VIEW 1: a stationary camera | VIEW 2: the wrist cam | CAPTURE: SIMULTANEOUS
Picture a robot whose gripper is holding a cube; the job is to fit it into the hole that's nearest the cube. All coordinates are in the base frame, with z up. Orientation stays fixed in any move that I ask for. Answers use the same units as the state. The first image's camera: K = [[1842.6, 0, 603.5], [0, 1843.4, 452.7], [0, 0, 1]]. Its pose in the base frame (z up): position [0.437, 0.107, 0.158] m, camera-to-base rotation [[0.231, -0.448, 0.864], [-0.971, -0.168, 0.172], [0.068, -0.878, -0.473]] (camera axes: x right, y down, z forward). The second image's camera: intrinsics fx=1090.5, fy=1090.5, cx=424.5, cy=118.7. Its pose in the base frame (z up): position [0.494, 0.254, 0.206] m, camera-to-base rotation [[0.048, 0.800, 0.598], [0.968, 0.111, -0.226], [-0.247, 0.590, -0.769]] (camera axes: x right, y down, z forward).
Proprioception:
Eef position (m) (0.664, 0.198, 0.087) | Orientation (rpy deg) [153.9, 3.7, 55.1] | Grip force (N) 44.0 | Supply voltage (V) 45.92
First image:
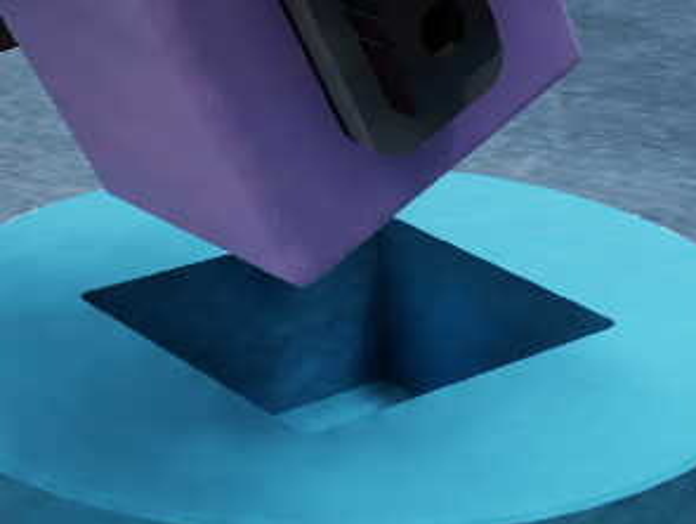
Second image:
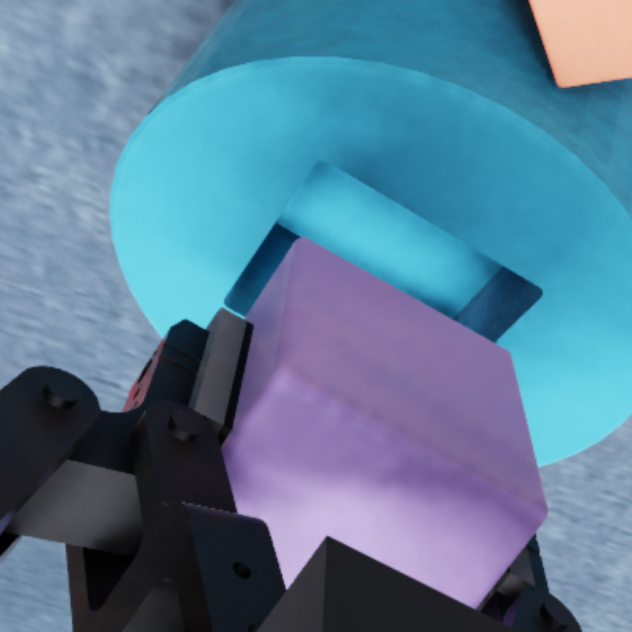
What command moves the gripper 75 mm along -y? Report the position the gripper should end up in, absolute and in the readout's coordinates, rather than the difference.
(0.664, 0.123, 0.087)
